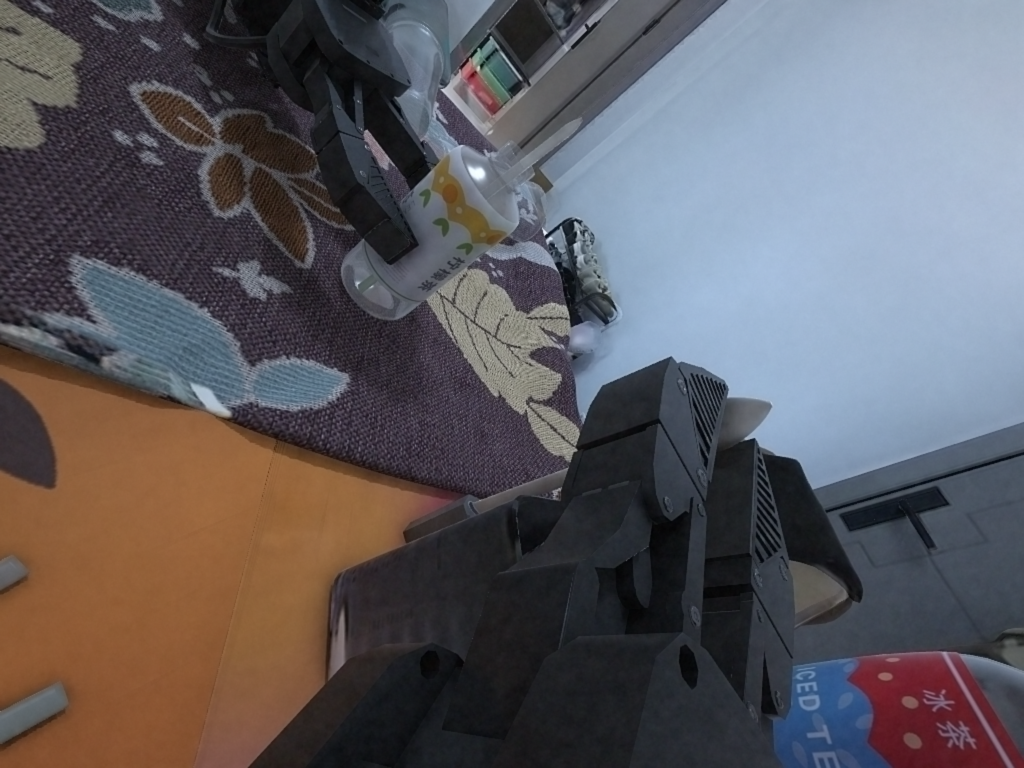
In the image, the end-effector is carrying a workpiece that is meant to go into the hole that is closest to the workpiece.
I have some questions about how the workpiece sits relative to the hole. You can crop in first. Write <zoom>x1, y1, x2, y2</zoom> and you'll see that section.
<zoom>430, 460, 530, 560</zoom>
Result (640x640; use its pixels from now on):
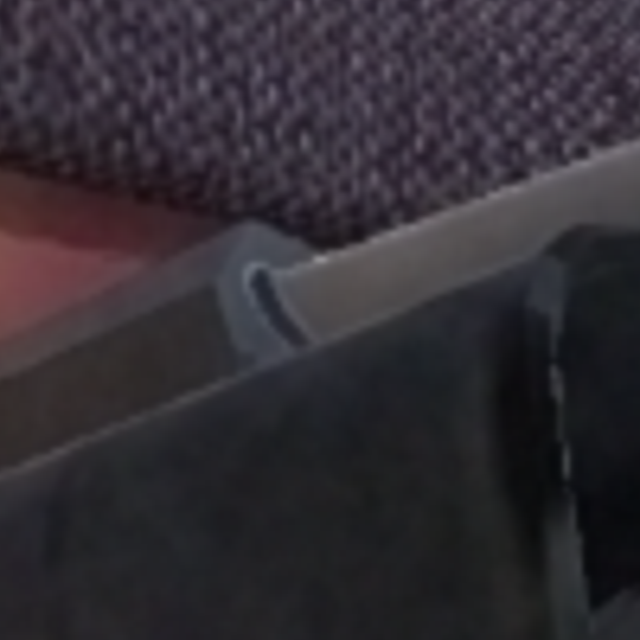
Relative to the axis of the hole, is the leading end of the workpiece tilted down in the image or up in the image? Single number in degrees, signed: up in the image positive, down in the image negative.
3
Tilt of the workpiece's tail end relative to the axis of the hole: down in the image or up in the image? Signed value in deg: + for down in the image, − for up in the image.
3
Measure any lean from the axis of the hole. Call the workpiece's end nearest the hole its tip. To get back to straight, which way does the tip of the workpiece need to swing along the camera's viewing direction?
Toward the camera
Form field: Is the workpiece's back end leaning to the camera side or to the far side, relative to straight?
The back end leans 4° to the camera side.
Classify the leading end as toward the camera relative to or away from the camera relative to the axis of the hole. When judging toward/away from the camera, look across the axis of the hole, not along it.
toward
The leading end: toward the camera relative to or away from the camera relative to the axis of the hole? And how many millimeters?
toward, 5 mm
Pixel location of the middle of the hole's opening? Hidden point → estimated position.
(286, 317)
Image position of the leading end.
(300, 313)
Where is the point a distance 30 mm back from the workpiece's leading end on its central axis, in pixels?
(553, 223)
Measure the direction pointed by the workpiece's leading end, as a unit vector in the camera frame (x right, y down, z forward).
[-0.73, 0.40, 0.55]
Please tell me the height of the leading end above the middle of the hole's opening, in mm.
6 mm
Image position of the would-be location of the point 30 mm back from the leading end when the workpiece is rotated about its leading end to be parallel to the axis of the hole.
(560, 197)
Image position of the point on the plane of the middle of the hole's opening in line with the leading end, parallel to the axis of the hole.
(252, 335)
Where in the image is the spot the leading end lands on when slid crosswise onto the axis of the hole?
(334, 295)
